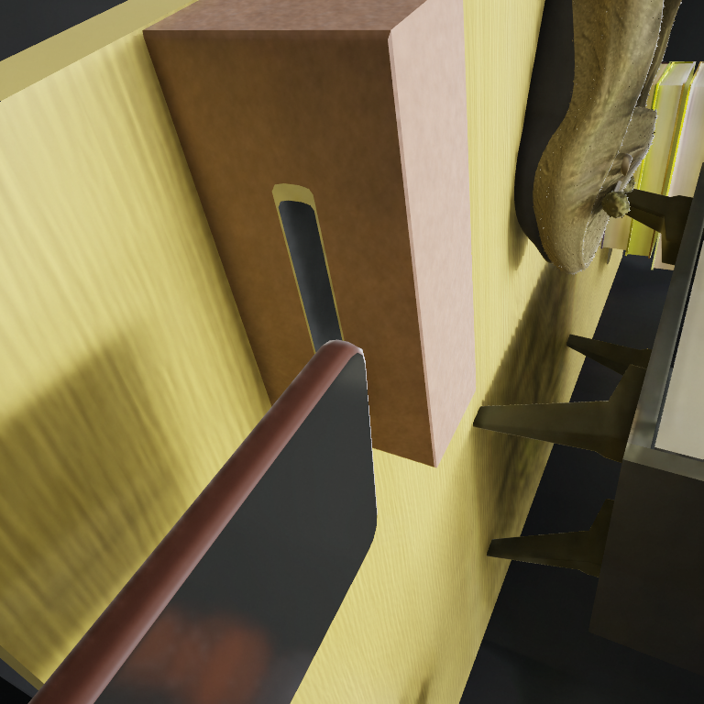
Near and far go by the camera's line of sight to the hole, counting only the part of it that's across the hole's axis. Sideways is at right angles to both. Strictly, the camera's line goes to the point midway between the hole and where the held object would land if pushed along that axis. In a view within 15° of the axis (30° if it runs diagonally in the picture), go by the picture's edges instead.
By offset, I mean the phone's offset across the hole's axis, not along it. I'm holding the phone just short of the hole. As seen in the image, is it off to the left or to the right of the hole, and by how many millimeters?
To the right, 30.7 mm

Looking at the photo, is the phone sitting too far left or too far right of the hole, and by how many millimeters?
Too far right, 30.7 mm

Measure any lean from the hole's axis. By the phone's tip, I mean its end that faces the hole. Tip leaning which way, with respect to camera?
Away from the camera.

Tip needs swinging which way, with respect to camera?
Toward the camera.

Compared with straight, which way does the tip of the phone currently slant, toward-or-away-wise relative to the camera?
Away from the camera
